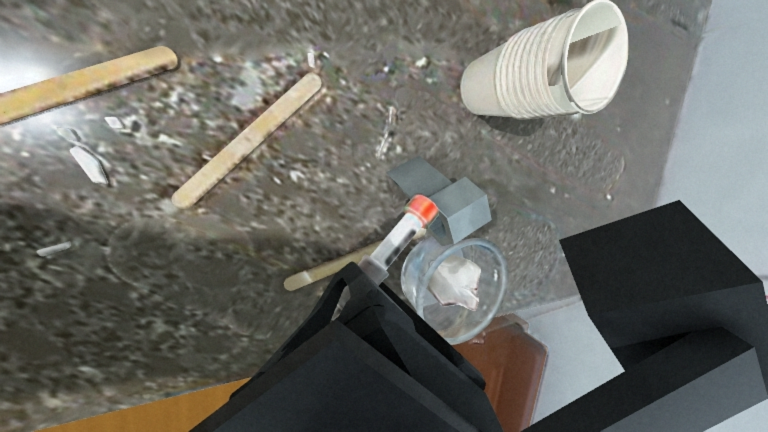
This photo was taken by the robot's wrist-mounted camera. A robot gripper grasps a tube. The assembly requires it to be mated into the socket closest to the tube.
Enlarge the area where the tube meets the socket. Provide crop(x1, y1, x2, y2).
crop(310, 80, 510, 280)
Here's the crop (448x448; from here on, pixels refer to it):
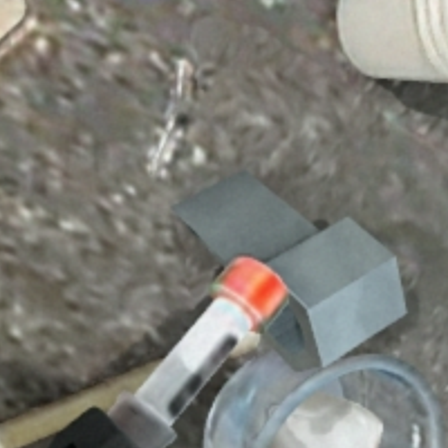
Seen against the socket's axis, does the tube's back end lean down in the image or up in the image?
down
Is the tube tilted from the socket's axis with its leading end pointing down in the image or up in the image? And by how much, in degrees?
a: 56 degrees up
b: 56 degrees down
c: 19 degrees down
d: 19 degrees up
d
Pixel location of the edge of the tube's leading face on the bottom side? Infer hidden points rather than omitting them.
(289, 300)
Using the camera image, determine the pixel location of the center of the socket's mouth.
(279, 321)
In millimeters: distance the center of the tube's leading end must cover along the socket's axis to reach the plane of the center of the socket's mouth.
4.1 mm
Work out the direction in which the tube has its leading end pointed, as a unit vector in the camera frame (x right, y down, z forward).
[0.64, -0.73, 0.23]
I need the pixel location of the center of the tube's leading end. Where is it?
(263, 277)
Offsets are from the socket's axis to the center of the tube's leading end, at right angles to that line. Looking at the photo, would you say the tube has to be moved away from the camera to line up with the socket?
Yes
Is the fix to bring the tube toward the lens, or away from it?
Away from the lens, 15.5 mm.
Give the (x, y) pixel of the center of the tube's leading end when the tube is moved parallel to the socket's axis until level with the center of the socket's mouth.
(274, 270)
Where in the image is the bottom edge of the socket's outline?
(299, 353)
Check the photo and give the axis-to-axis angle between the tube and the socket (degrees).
19 degrees
